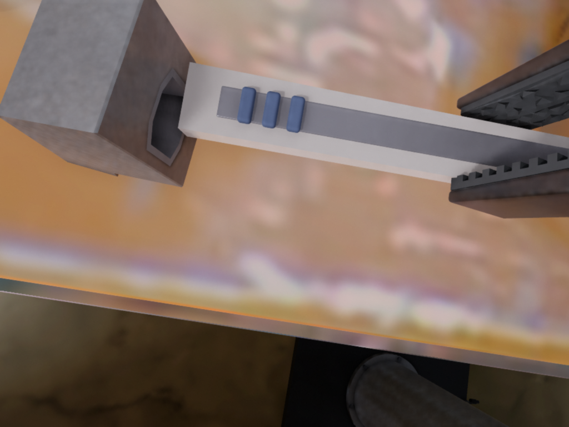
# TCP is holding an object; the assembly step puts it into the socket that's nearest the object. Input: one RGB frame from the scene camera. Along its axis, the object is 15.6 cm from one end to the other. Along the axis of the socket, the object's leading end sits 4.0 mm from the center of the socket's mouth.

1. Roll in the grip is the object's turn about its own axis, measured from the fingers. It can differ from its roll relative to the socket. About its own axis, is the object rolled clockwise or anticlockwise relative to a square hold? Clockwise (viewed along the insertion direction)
Anticlockwise
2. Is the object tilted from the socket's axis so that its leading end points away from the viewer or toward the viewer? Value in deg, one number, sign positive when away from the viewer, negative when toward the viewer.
-12.5
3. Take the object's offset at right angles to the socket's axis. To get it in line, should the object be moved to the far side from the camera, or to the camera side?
To the camera side, 1.8 mm.
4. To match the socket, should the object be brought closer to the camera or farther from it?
Closer
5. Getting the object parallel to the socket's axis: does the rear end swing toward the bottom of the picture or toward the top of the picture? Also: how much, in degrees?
Up, 1.0°
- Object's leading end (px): (188, 100)
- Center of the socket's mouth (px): (171, 119)
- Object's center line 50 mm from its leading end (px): (353, 130)
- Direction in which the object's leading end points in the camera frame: [-0.99, -0.17, -0.02]
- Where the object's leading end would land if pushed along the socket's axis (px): (176, 99)
